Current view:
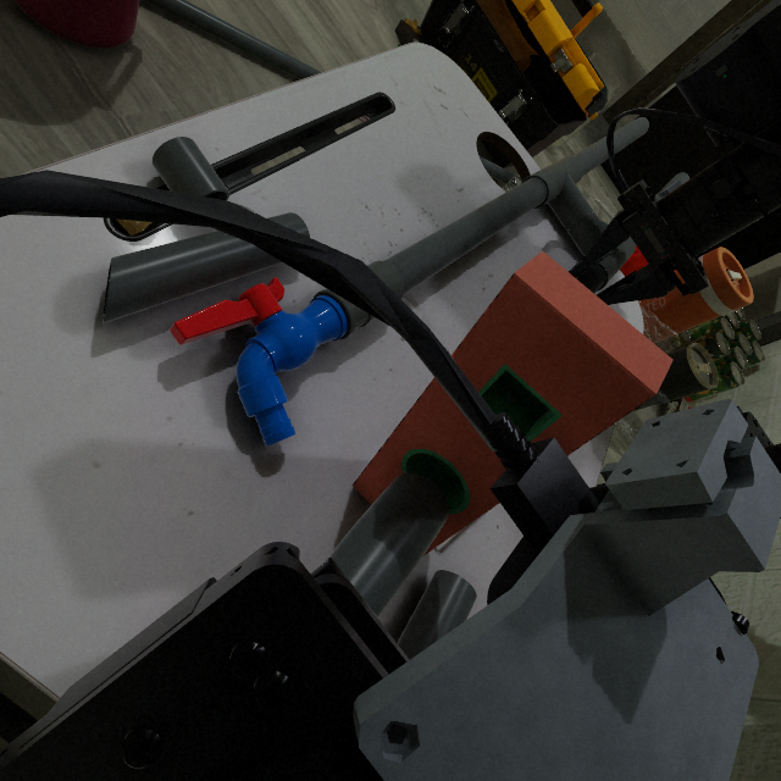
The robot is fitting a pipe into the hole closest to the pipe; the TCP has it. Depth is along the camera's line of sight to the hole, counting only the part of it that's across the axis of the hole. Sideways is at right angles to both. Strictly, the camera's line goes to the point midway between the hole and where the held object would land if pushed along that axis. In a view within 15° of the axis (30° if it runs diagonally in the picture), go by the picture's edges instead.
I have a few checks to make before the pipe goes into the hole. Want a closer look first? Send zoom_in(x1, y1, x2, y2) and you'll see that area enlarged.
zoom_in(330, 400, 520, 590)
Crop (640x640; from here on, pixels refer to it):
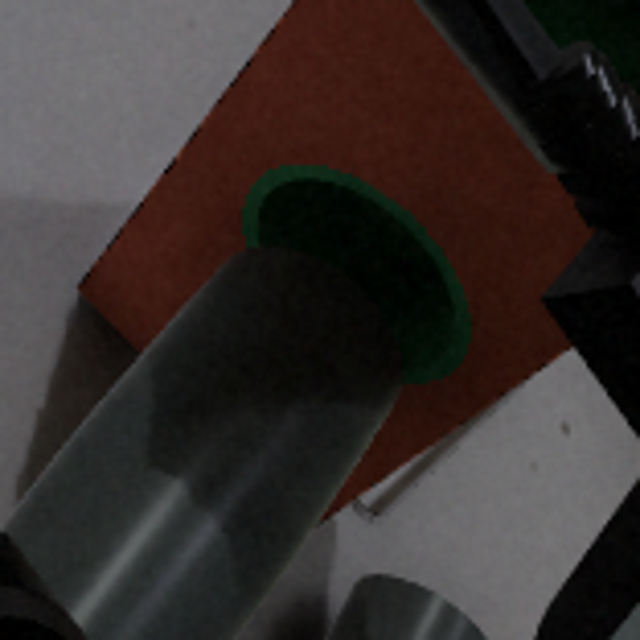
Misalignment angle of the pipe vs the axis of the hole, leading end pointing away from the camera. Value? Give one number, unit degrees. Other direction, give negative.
5.8
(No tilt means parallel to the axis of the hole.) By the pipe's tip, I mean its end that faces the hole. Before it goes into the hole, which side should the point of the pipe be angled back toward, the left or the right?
It should be angled back toward the right.
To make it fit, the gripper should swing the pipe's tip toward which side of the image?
Right
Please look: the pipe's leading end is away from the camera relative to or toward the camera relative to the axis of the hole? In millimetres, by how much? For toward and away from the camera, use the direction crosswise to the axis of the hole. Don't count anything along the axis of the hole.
away, 5.9 mm
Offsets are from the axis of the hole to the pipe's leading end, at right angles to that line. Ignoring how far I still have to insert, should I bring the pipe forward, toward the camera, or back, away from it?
I should bring it forward.
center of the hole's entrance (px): (352, 276)
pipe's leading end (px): (306, 334)
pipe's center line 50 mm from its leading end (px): (102, 601)
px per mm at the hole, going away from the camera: 4.3
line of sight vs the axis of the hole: 53.8°
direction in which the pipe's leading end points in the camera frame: [0.52, -0.46, 0.72]
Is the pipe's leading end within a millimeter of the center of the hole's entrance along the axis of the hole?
no
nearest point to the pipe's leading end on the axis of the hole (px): (319, 313)
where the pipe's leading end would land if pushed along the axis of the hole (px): (339, 297)
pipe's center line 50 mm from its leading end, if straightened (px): (73, 601)
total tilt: 6.4°
